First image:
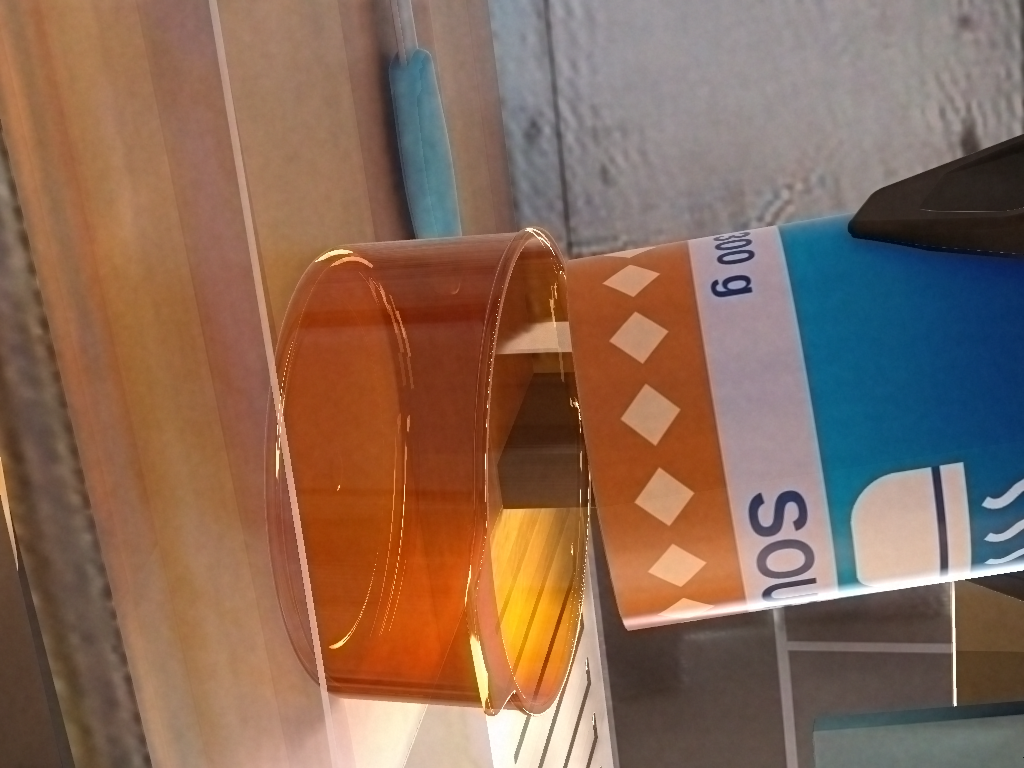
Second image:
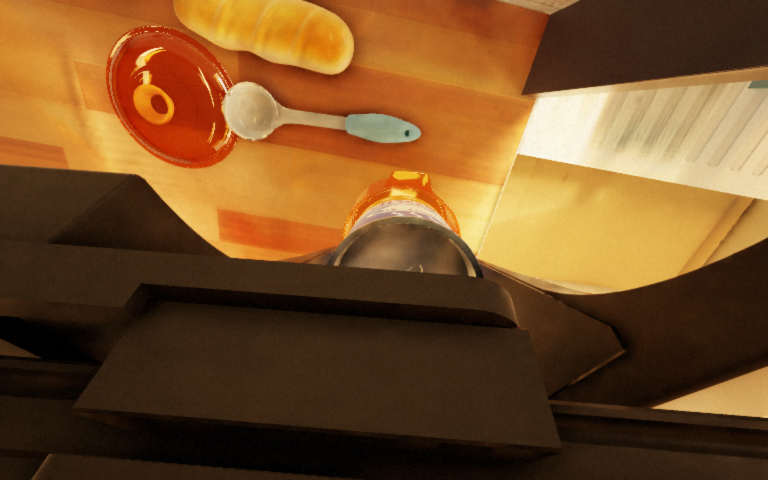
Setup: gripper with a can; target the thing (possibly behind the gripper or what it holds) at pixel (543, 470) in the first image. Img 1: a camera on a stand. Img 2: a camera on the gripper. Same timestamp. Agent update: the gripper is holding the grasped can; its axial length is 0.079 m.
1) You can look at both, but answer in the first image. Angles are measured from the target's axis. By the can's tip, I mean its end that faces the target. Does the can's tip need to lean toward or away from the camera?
It needs to lean away from the camera.

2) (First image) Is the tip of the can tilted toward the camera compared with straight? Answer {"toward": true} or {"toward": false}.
{"toward": true}

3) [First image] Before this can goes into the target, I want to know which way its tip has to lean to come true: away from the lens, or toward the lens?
Away from the lens

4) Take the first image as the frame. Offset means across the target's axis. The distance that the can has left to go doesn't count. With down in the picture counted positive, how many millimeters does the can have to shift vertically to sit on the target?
4.4 mm

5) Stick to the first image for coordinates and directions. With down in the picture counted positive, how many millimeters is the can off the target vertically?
-4.4 mm

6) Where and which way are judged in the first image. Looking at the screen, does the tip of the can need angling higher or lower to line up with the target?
Higher

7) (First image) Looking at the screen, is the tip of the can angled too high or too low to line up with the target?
Too low

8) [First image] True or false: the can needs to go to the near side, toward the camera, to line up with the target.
True

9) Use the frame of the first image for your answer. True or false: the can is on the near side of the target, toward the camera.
False
